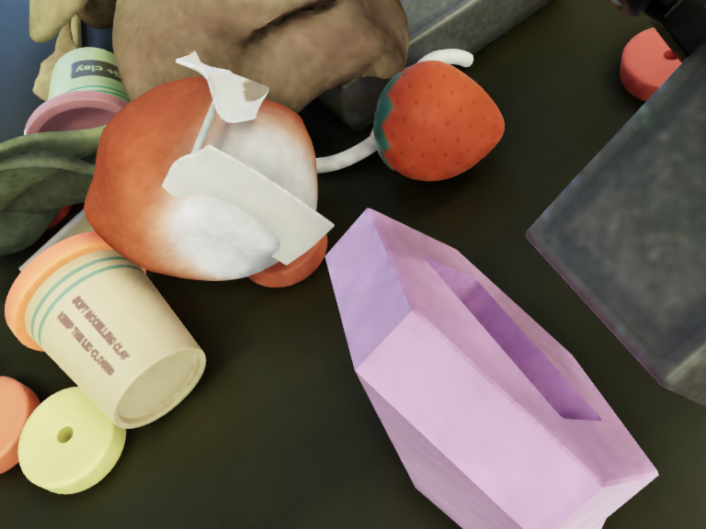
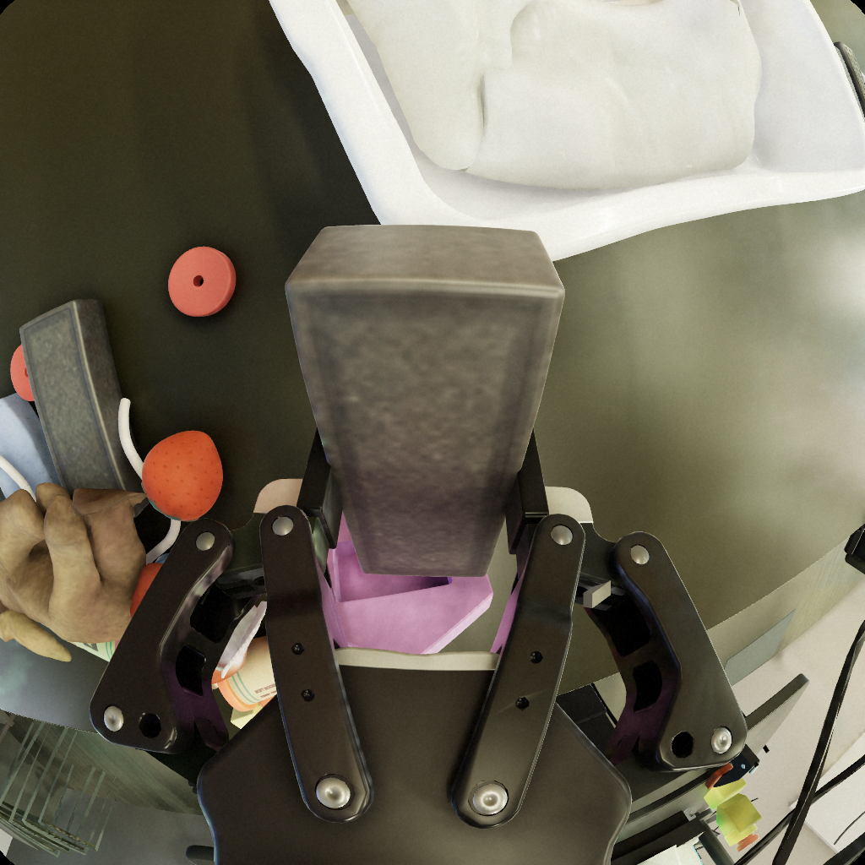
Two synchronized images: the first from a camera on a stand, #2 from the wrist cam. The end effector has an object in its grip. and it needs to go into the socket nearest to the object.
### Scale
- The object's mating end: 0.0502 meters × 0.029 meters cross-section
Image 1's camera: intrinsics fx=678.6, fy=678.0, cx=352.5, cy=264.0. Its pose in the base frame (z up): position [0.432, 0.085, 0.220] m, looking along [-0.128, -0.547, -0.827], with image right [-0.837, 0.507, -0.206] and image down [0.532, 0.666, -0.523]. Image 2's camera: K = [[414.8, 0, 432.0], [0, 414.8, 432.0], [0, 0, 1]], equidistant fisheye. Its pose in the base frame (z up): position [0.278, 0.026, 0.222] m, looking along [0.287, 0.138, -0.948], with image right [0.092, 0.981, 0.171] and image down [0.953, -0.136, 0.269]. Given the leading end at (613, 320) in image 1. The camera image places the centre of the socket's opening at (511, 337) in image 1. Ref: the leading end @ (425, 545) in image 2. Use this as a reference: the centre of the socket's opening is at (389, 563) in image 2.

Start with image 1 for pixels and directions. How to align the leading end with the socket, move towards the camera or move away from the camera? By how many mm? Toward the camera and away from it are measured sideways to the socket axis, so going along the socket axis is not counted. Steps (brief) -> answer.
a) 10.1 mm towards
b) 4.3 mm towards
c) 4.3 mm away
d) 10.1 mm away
Image 1: leading end at (613, 320), socket at (511, 337)
Image 2: leading end at (425, 545), socket at (389, 563)
Let g be the gap along the axis, d the offset away from image 1's camera, and s the offset downward in image 1
s ≈ 13.4 mm
In image 1 it looks 18.7 mm out along the axis: 0.98 g + 0.2 d - 0.01 s = 18.7
In image 2 it looks 4.7 mm out along the axis: 0.46 g + 0.85 d + 0.26 s = 4.7
Solving: g = 21.3 mm, d = -10.1 mm
Answer: d

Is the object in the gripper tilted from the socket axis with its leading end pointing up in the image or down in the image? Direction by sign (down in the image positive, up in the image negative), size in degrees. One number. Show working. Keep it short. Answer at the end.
Leading end at (613, 320)
20 mm back along its center line: (681, 255)
If it were straight, that would be at (682, 256)
The difference has a component of 1.6 px up in the image
At about 4.88 px/mm, that's 1.6 / 4.88 = 0.3 mm
Its back end leans asin(0.3 / 20) = 1° that way, so its leading end points down in the image
Answer: 1

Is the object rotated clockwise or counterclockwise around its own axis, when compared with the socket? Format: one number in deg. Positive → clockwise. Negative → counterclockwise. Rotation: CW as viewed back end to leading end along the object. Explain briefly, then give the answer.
Across its leading end, its midline runs from (551, 253) to (692, 404)
Matched to the socket, that would run from (540, 248) to (700, 407)
So it's rolled about 13° clockwise
Answer: 13

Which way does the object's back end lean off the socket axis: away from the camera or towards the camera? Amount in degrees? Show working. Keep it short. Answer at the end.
If it were straight, the object would be seen about 85° from end-on
It's seen about 82° from end-on
Its back end leans 85 - 82 = 3° towards the camera, so its leading end points away from the camera
Answer: Towards, 3°
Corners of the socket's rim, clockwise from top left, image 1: (421, 255), (474, 277), (603, 420), (562, 418)
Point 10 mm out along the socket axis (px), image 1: (540, 309)
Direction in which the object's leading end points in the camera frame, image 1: [-0.60, 0.73, 0.33]
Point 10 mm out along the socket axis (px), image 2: (387, 553)
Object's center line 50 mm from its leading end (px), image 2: (425, 475)
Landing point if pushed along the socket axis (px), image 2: (425, 568)
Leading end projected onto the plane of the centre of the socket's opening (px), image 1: (545, 383)
